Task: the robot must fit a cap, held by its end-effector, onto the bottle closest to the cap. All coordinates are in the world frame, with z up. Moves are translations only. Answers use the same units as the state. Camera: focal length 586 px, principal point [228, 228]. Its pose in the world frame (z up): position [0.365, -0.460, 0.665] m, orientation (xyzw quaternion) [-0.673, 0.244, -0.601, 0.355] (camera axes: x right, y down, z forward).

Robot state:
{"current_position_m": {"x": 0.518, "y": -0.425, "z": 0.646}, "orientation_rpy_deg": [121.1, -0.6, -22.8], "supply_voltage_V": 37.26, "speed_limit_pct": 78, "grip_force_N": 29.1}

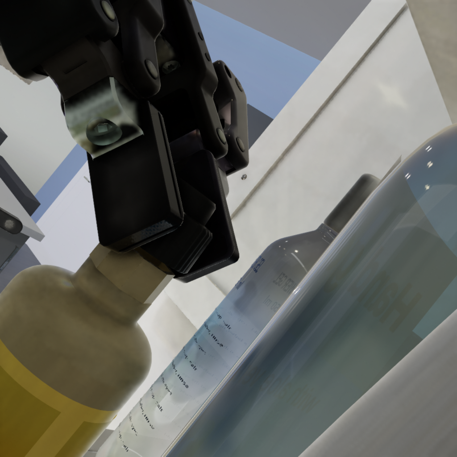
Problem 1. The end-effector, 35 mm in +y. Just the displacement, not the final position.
{"x": 0.000, "y": 0.035, "z": 0.000}
